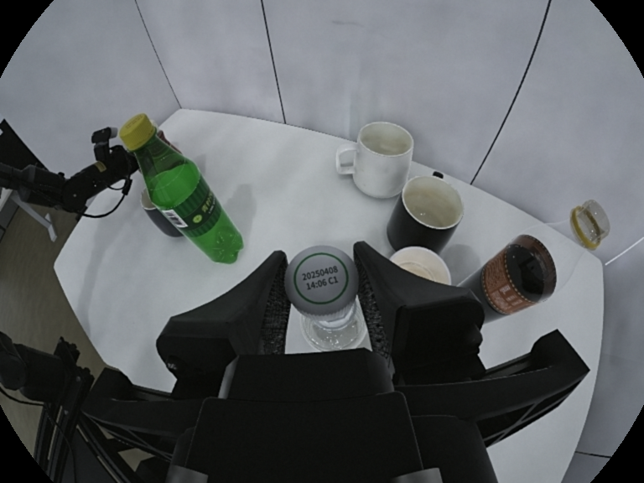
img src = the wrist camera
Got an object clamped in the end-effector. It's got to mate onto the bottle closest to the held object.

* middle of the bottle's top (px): [331, 301]
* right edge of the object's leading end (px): [357, 286]
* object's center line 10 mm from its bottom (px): [321, 281]
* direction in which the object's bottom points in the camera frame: [0.07, 0.46, 0.89]

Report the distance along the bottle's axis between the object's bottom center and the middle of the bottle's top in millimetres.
Unclear when looking along the axis: roughly 27 to 43 mm. A side view would help.
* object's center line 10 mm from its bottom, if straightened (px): [321, 281]
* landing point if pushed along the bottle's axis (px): [326, 305]
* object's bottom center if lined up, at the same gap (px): [329, 282]

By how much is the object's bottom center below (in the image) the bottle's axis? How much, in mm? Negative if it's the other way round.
+2

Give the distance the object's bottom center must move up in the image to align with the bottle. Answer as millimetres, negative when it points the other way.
+2

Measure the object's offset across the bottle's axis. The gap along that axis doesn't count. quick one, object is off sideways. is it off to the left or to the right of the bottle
to the left
